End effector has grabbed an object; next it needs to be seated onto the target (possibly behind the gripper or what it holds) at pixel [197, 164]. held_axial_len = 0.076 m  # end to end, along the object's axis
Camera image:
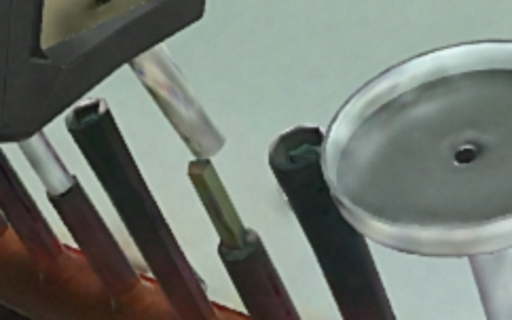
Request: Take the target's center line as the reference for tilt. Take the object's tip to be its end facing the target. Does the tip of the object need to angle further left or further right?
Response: Further left
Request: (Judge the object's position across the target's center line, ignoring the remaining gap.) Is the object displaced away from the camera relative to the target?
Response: Yes
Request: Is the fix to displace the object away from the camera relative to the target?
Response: No
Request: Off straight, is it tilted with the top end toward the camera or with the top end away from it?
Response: Top toward
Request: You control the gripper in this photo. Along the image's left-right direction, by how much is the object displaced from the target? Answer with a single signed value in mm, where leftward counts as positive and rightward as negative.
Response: -6.1 mm
